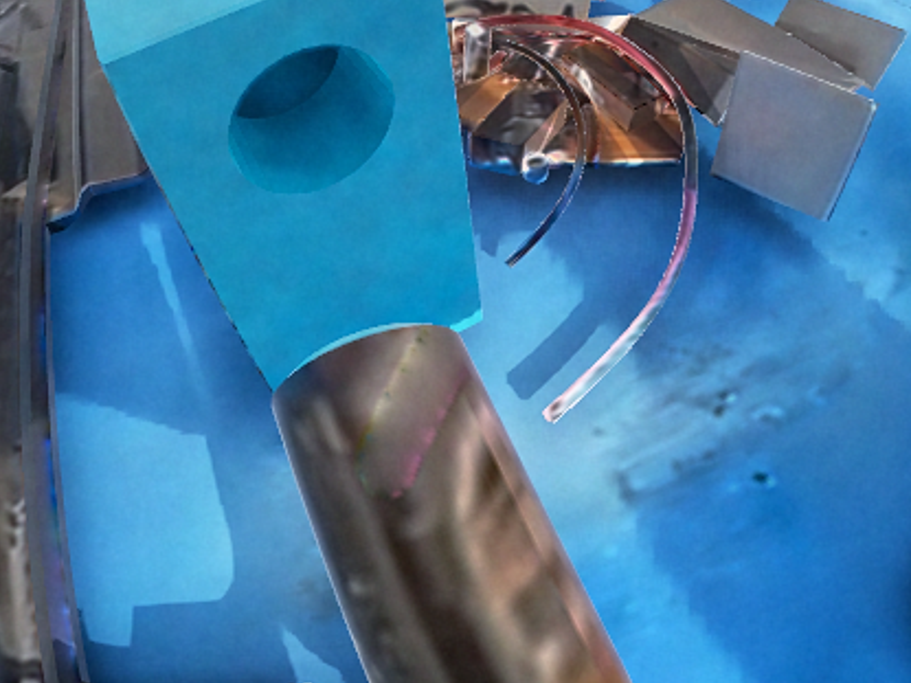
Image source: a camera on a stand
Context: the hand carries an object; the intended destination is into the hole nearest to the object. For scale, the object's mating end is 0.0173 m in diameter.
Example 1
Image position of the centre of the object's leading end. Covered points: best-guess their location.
[362, 362]
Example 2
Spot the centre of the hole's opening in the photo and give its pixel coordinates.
[314, 123]
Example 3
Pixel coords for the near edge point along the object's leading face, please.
[332, 329]
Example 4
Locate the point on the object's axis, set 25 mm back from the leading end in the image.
[476, 633]
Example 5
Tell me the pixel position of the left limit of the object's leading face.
[272, 399]
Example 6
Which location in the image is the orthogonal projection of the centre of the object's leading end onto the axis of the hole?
[437, 309]
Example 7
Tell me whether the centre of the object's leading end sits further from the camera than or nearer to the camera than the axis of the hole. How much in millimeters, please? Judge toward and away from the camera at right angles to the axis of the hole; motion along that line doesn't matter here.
Further, 1.2 mm
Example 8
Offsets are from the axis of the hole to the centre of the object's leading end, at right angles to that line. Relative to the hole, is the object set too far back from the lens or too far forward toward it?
Too far back from the lens, 1.2 mm.
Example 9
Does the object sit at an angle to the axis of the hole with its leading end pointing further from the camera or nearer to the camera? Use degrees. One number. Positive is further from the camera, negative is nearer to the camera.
-9
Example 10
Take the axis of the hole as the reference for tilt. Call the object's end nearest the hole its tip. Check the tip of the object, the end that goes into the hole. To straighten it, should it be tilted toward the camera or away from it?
Away from it
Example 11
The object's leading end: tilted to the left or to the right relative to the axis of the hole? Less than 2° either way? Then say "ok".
Right
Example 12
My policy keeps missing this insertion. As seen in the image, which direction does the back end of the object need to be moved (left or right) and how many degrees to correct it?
Right, 8 degrees
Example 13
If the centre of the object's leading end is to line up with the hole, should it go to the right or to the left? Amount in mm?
Right, 7.8 mm
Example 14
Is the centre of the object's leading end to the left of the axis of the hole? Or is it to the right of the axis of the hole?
Left
